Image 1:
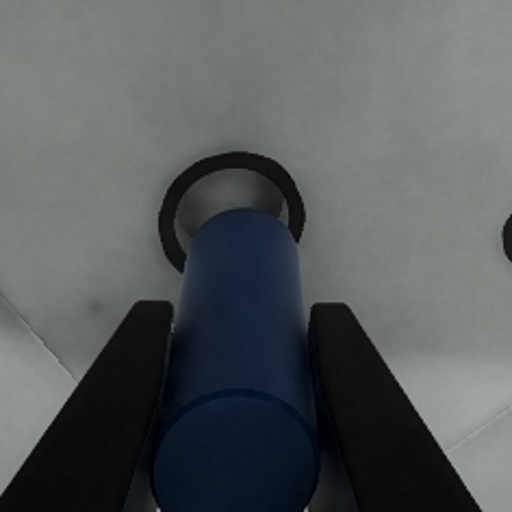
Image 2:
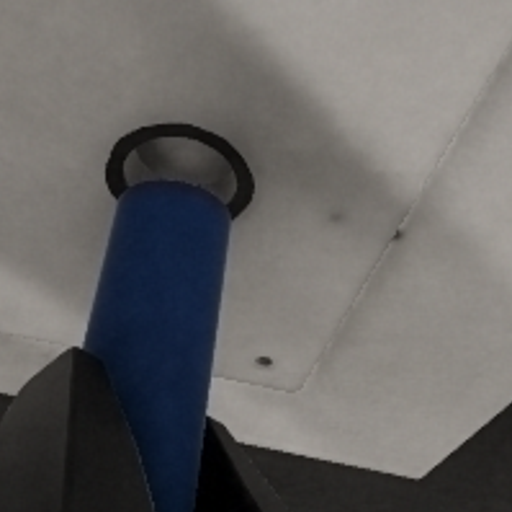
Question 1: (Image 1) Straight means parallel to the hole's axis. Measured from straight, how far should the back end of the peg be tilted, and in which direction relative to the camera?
4.7°, away from the camera
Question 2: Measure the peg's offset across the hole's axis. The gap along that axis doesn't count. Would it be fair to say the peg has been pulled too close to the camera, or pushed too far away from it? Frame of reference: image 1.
pushed
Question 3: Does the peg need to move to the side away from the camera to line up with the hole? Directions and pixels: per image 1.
No
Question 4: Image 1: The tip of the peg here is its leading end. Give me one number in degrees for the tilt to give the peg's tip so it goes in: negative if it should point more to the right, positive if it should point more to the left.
+3.8°
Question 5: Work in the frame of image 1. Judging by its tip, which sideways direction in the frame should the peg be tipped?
Left
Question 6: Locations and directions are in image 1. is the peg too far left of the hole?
no
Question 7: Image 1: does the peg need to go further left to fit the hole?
yes
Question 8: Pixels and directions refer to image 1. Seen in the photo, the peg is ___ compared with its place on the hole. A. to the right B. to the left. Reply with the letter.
A
